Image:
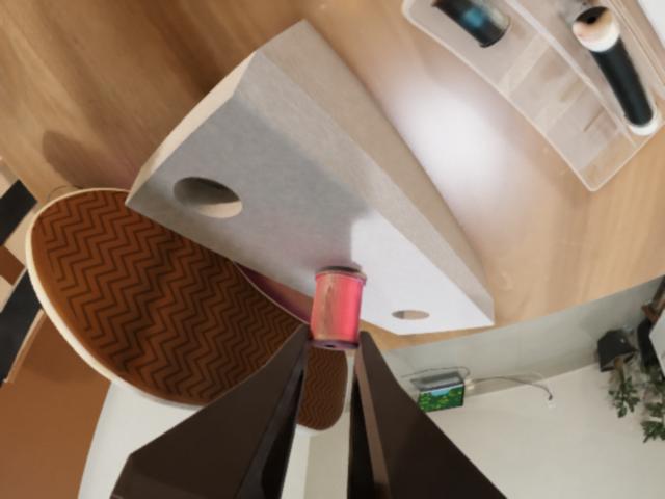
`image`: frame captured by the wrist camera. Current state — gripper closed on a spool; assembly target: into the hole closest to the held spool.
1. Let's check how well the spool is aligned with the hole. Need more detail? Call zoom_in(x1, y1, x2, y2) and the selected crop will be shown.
zoom_in(250, 220, 390, 360)
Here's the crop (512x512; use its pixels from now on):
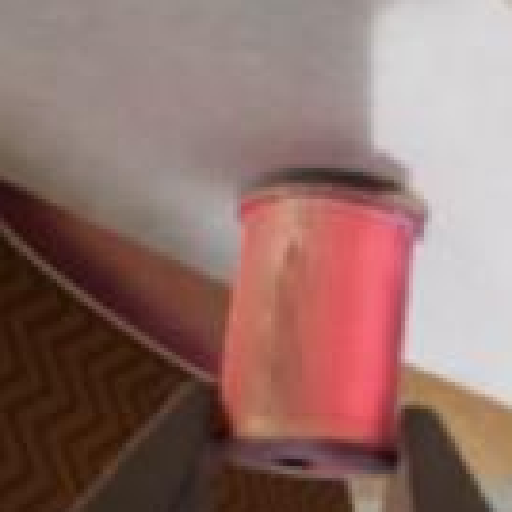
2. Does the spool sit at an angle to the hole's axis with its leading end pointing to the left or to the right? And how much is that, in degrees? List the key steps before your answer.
Leading end at x=331, y=215
20 mm back along its center line: x=306, y=421
If it were straight, that would be at x=309, y=421
The difference has a component of 2.5 px to the left
At about 11.11 px/mm, that's 2.5 / 11.11 = 0.2 mm
Its rear end leans asin(0.2 / 20) = 1° that way, so its leading end points to the right
So: Right, 1°
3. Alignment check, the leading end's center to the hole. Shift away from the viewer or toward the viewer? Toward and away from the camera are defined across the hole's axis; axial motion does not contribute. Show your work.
Leading end at x=331, y=215, hole at x=332, y=206
Gap along the axis ≈ 3.9 mm
Pushed straight in, it lands at x=335, y=178
Its miss has a component of 28.1 px toward the viewer
Scale that way ≈ 3.72 px/mm
Offset = 28.1 / 3.72 = 7.6 mm
So: Away
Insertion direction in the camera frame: [0.11, -0.89, 0.43]
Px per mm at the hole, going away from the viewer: 3.5
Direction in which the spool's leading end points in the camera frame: [0.12, -0.90, 0.42]
